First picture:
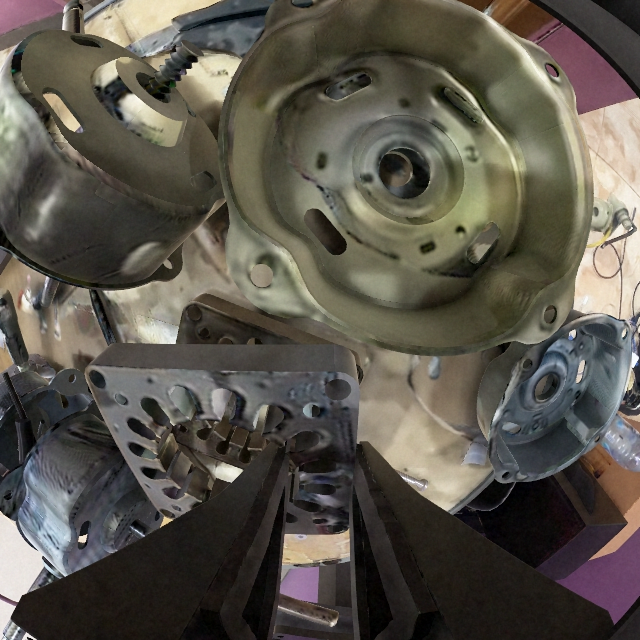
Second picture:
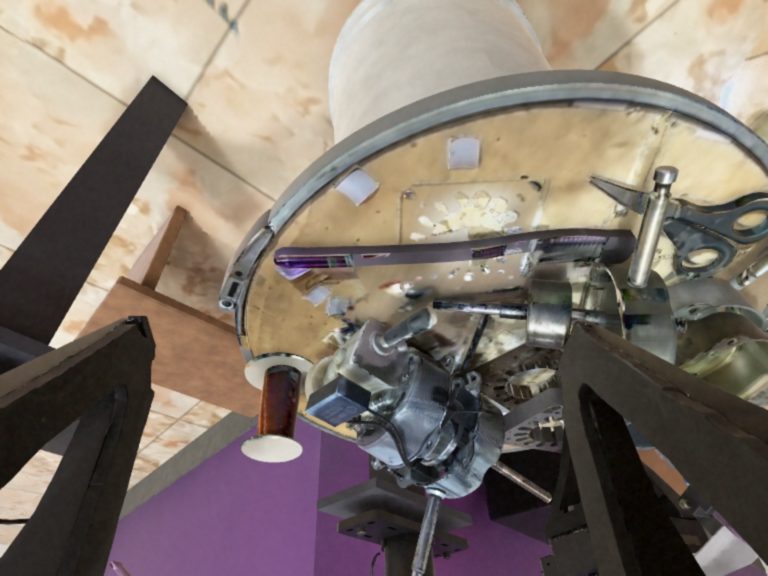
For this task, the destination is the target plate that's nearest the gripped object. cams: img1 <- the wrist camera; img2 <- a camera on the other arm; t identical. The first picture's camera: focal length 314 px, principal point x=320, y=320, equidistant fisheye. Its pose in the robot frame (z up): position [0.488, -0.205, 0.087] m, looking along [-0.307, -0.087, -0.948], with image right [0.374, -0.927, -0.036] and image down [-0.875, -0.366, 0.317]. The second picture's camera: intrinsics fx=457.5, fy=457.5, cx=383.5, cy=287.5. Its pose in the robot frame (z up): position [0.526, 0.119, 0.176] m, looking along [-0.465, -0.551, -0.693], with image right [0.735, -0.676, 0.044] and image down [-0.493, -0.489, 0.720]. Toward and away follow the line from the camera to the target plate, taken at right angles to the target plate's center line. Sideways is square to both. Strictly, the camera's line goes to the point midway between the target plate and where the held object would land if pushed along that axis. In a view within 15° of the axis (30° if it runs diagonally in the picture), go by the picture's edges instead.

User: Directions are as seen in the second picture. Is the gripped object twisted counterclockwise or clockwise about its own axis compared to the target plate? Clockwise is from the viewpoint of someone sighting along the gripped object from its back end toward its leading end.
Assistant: counterclockwise
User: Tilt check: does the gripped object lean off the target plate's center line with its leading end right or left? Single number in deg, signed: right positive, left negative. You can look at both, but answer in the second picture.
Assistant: +4
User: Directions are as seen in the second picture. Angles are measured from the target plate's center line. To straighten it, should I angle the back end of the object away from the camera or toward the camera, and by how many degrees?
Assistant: Toward the camera, 5 degrees
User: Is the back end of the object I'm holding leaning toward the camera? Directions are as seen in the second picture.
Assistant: No.
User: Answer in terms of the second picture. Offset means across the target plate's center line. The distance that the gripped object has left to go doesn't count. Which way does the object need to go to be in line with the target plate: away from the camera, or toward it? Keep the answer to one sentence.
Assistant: It needs to go away from the camera.
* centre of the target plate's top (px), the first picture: x=248, y=409
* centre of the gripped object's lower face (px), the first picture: x=235, y=445
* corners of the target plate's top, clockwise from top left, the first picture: x=185, y=295, x=370, y=368, x=301, y=489, x=159, y=435
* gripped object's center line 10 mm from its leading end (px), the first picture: x=228, y=469
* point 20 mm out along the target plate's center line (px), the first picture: x=236, y=440
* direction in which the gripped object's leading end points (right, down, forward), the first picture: [0.01, -0.41, 0.91]
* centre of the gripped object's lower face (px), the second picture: x=555, y=415
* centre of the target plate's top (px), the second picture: x=534, y=383
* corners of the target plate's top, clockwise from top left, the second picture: x=468, y=384, x=554, y=343, x=598, y=382, x=517, y=416
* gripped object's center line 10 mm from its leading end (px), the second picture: x=559, y=428
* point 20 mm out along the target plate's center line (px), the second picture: x=541, y=406
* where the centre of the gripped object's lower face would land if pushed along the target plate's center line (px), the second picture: x=543, y=380
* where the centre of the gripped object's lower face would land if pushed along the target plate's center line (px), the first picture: x=255, y=395
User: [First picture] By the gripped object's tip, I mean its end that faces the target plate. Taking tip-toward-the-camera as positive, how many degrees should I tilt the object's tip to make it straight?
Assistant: -5 degrees
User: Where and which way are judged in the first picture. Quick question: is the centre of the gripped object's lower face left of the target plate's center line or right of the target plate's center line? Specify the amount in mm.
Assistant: right, 0.5 mm
